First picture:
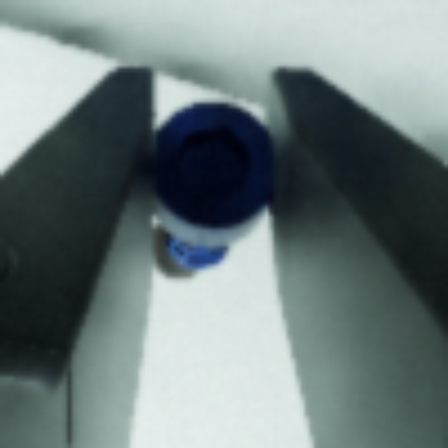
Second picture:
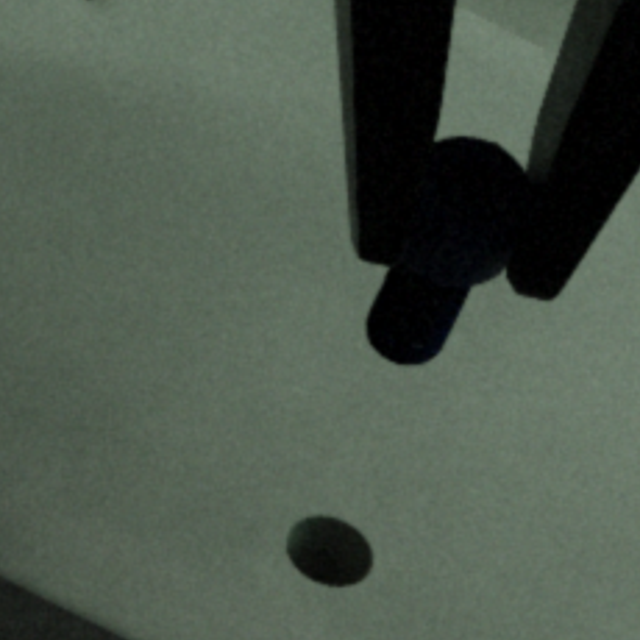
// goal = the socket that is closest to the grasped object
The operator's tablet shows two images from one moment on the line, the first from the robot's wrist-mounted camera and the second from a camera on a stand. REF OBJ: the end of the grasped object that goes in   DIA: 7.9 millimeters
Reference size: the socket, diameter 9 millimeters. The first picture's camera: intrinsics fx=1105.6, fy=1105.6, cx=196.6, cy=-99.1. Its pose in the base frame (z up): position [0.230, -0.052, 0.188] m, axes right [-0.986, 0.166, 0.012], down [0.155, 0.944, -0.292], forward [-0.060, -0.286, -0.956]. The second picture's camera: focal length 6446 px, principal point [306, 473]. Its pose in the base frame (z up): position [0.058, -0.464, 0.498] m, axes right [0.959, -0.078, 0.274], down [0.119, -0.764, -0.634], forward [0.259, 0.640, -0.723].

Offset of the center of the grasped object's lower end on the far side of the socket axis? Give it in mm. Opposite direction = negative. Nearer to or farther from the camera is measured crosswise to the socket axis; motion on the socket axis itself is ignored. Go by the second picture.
-2.0
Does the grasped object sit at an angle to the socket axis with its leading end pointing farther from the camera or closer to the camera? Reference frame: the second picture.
Farther
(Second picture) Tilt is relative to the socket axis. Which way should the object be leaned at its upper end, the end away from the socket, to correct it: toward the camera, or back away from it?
Back away from it
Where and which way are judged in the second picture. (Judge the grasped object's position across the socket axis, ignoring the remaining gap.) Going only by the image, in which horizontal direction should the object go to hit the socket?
Rightward
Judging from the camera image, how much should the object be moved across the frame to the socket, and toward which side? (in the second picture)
1.9 mm toward the right
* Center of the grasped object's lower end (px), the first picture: [198, 234]
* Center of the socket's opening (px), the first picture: [179, 246]
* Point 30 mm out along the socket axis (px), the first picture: [178, 247]
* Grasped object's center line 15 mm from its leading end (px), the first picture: [206, 199]
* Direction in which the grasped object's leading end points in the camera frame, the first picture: [-0.05, 0.50, 0.86]
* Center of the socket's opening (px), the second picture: [329, 550]
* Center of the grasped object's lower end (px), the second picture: [404, 333]
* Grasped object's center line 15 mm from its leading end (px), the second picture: [439, 257]
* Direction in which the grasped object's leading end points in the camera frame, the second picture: [-0.21, 0.46, 0.86]
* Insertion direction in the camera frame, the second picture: [-0.27, 0.63, 0.72]
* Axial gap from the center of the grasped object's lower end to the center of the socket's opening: 34.9 mm
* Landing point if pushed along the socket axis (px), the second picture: [306, 556]
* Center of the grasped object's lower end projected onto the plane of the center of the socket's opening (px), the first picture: [195, 235]
